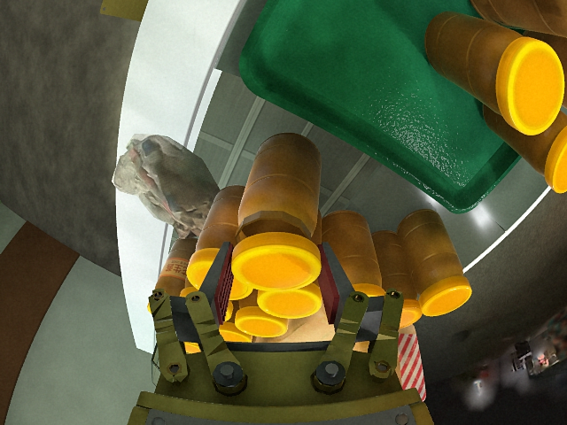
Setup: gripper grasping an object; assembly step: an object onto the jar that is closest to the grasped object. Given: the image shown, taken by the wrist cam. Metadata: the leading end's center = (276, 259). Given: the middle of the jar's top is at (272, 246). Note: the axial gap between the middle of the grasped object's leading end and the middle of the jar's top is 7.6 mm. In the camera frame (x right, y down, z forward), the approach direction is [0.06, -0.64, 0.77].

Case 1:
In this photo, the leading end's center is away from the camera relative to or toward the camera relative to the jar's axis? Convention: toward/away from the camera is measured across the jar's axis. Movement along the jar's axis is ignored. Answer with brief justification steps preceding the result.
Leading end at (276, 259), jar at (272, 246)
Gap along the axis ≈ 7.6 mm
Pushed straight on, it lands at (277, 250)
Its miss has a component of 4.2 px away from the camera
Scale that way ≈ 0.96 px/mm
Offset = 4.2 / 0.96 = 4.4 mm
Answer: away
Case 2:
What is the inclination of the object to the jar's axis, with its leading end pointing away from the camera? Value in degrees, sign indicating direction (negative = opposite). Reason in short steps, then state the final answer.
If it were straight, the object would be seen about 51° from end-on
It's seen about 58° from end-on
Its back end leans 58 - 51 = 7° away from the camera, so its leading end points toward the camera
Answer: -7
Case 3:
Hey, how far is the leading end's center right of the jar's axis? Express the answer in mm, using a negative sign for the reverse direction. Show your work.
Leading end at (276, 259), jar at (272, 246)
Gap along the axis ≈ 7.6 mm
Pushed straight on, it lands at (277, 250)
Its miss has a component of 4.9 px right
Scale that way ≈ 1.46 px/mm
Offset = 4.9 / 1.46 = 3.4 mm
Answer: 3.4
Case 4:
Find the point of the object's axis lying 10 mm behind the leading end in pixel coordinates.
(276, 272)
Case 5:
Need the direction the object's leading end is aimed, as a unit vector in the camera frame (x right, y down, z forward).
[-0.02, -0.73, 0.69]
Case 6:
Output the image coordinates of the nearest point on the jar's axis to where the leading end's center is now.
(271, 254)
